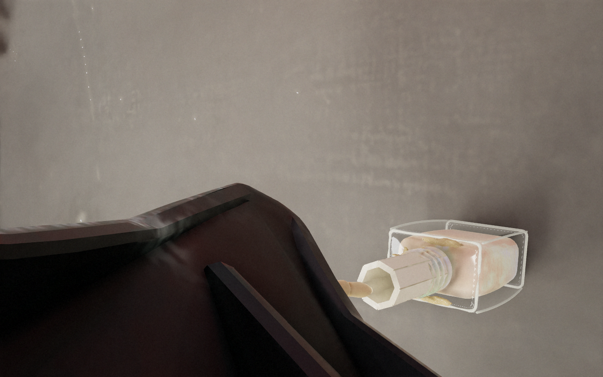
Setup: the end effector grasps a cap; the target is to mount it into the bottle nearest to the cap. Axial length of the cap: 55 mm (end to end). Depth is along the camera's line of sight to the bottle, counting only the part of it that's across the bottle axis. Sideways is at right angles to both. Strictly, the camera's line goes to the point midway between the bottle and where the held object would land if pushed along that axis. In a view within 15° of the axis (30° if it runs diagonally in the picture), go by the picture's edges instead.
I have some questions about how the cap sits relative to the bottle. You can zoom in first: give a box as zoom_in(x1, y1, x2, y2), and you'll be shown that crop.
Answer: zoom_in(320, 240, 420, 340)
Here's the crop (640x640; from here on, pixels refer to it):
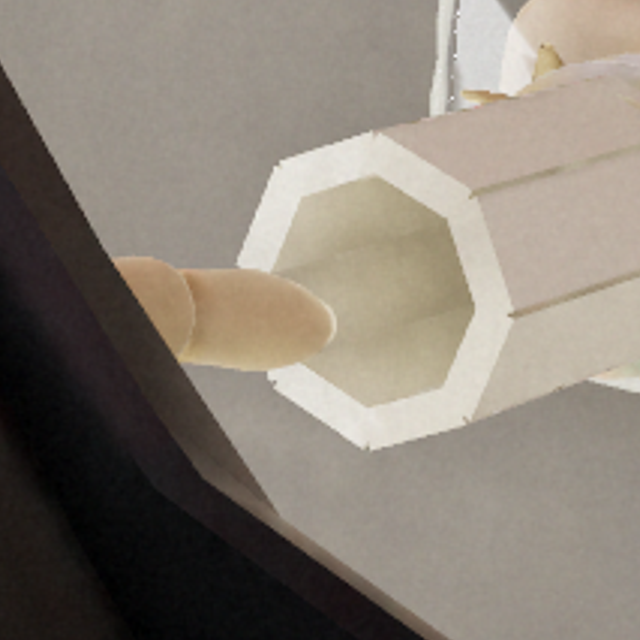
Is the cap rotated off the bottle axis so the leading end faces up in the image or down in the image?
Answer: down
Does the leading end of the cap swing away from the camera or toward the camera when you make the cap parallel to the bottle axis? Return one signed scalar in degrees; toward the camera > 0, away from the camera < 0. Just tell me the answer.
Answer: +6
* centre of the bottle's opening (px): (372, 291)
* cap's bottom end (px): (306, 322)
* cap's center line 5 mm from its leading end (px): (232, 318)
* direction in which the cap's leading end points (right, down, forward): [0.58, 0.16, 0.80]
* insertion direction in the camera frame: [0.62, -0.03, 0.79]
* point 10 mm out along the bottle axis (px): (216, 339)
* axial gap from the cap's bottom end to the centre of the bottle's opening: 5 mm
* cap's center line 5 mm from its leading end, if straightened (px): (226, 347)
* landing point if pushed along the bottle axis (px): (385, 297)
